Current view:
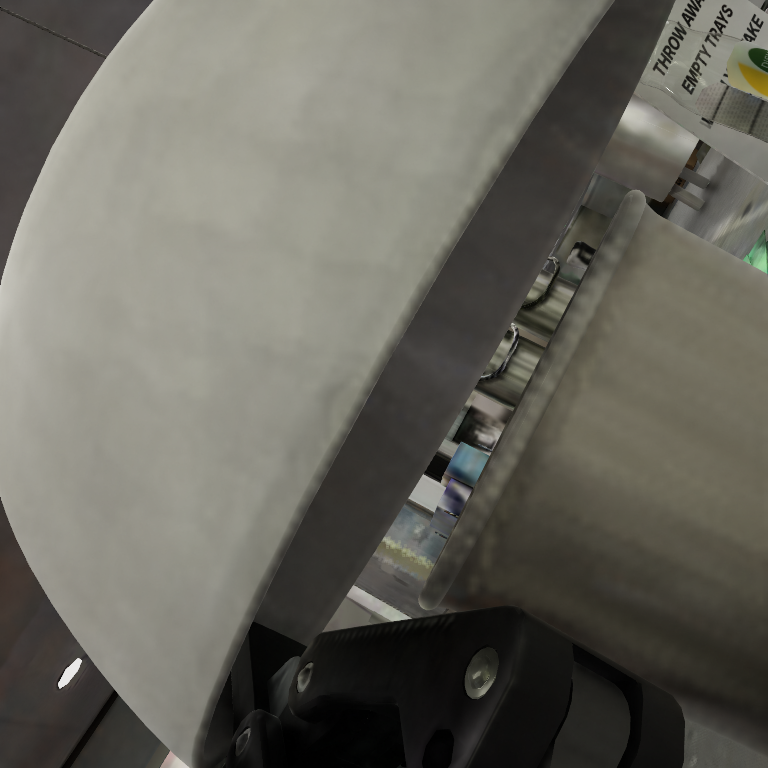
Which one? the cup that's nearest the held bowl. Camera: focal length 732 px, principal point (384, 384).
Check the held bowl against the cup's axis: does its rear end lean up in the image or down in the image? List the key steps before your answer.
Leading end at (461, 372)
50 mm back along its center line: (260, 257)
If it were straight, that would be at (255, 268)
The difference has a component of 12.5 px up in the image
At about 4.61 px/mm, that's 12.5 / 4.61 = 2.7 mm
Its rear end leans asin(2.7 / 50) = 3° that way, so its leading end points down in the image
Answer: Up
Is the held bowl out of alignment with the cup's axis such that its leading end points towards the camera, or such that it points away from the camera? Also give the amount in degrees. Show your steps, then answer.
If it were straight, the held bowl would be seen about 95° from end-on
It's seen about 94° from end-on
Its rear end leans 95 - 94 = 1° towards the camera, so its leading end points away from the camera
Answer: Away, 1°
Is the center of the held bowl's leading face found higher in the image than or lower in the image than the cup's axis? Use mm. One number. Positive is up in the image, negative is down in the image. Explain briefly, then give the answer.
Leading end at (461, 372), cup at (520, 399)
Gap along the axis ≈ 13.2 mm
Pushed straight on, it lands at (519, 401)
Its miss has a component of 2.0 px down in the image
Scale that way ≈ 4.91 px/mm
Offset = 2.0 / 4.91 = 0.4 mm
Answer: -0.4
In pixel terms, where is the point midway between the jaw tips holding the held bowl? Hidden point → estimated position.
(266, 663)
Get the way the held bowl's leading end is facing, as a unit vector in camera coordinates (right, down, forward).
[0.85, 0.50, -0.16]
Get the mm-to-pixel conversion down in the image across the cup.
4.9
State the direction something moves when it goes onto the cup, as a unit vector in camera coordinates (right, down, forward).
[0.88, 0.45, -0.17]
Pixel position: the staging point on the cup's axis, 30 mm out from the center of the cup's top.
(391, 334)
